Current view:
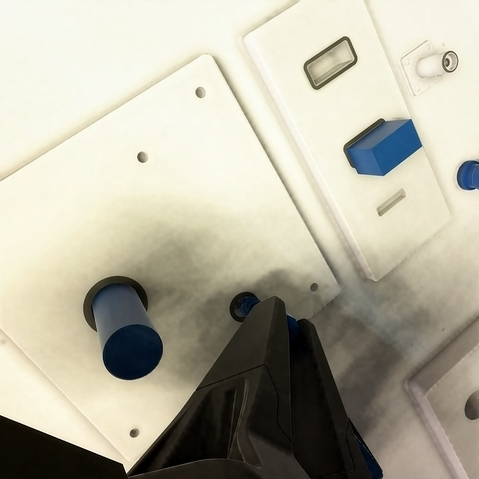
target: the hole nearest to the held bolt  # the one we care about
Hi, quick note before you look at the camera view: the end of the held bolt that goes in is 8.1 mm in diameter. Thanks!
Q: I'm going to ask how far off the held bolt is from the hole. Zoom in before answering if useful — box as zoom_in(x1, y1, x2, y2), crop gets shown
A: zoom_in(200, 260, 300, 360)
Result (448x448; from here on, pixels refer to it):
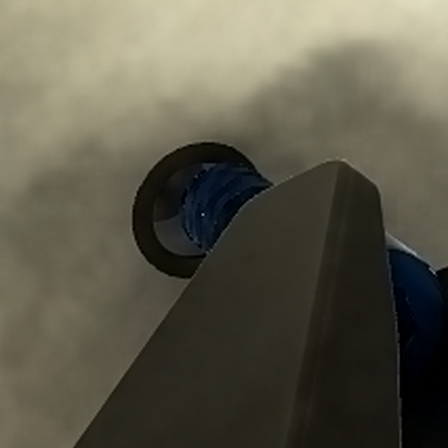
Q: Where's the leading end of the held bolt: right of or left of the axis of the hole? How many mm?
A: right, 1 mm
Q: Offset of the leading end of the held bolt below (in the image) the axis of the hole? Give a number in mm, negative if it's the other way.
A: -1
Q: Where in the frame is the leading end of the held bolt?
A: (221, 203)
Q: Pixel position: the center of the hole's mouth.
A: (199, 211)
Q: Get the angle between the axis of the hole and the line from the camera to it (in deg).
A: 29 degrees
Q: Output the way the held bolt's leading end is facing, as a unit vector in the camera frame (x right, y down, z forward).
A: [-0.38, -0.19, 0.91]
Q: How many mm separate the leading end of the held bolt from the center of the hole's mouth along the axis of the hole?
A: 2 mm
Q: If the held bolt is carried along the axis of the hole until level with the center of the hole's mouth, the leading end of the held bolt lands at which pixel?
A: (212, 195)
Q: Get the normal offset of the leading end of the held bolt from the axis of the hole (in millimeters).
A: 2 mm
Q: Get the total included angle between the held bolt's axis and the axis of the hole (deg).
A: 1 degree
